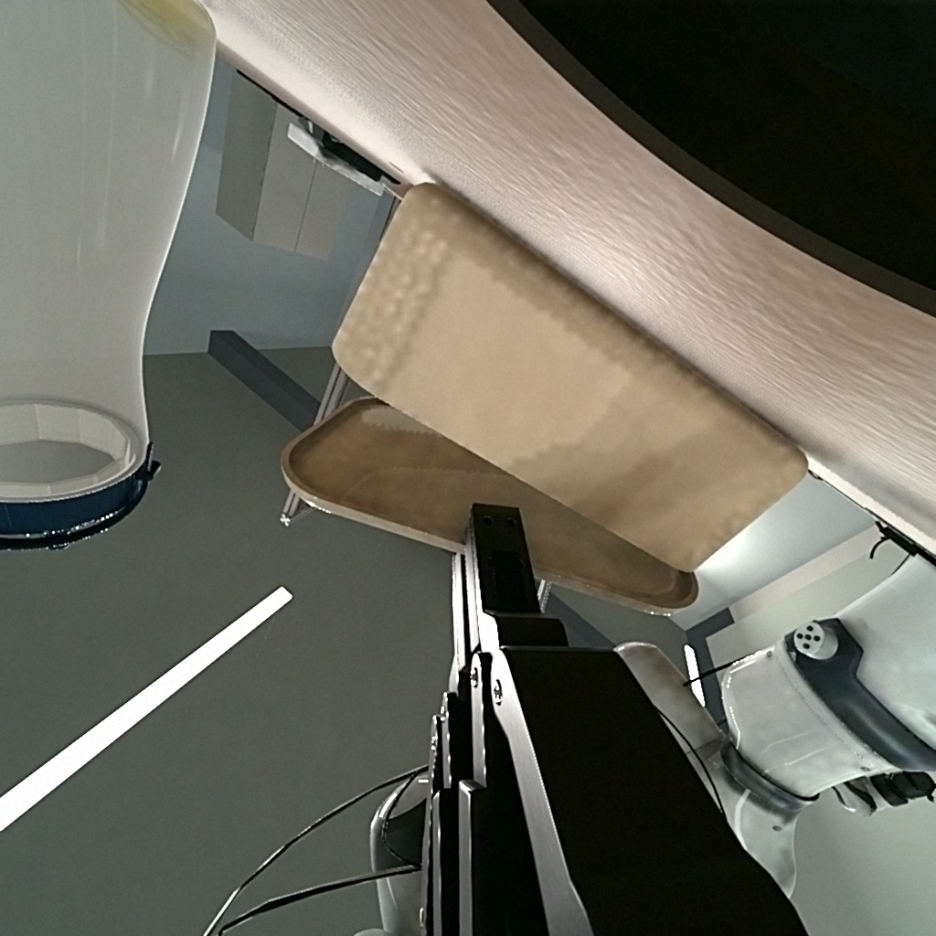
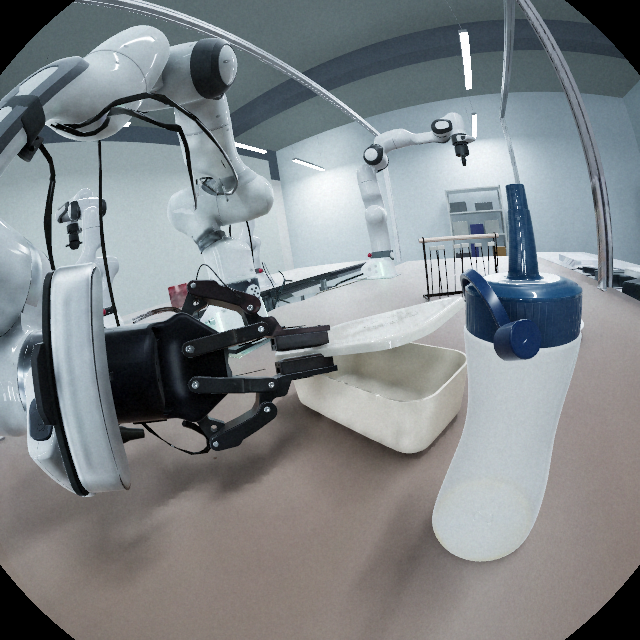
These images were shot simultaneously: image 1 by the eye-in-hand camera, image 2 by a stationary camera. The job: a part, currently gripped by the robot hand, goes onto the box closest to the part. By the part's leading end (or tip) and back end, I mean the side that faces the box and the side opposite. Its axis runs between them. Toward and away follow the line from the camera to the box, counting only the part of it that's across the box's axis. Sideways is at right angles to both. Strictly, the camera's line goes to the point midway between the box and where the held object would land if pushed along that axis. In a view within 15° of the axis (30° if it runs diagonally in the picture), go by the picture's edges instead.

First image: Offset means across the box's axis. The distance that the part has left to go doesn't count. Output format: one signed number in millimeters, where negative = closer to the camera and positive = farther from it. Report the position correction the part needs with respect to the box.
9.6
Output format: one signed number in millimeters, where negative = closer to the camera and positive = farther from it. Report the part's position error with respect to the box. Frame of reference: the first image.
-9.6
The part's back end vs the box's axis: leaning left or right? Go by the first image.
Right
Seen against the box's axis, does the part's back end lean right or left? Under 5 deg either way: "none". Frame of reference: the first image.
Right
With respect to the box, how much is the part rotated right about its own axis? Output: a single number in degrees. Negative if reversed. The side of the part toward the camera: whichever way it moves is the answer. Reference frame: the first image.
-3
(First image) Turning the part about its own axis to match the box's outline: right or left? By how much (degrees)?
3 deg right
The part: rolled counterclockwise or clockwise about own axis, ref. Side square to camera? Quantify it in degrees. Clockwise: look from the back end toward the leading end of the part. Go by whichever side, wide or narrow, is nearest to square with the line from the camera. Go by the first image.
8 deg clockwise
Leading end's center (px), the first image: (498,475)
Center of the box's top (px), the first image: (531,428)
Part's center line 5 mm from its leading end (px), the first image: (495,482)
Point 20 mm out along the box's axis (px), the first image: (510,455)
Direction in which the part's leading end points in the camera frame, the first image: [0.28, -0.82, -0.50]
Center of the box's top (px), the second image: (370,357)
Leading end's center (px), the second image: (361,334)
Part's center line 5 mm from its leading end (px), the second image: (360,329)
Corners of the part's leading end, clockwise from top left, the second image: (265,362), (338,328), (474,297), (416,346)
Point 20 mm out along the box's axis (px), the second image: (368,339)
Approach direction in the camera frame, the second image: [0.15, 0.96, 0.24]
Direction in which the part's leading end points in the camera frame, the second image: [0.34, 0.94, 0.06]
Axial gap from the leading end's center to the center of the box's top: 29.2 mm
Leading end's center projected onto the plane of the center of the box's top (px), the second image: (364,360)
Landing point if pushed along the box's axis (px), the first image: (530,435)
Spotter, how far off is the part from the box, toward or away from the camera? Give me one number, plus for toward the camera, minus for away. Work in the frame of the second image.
+7.8 mm
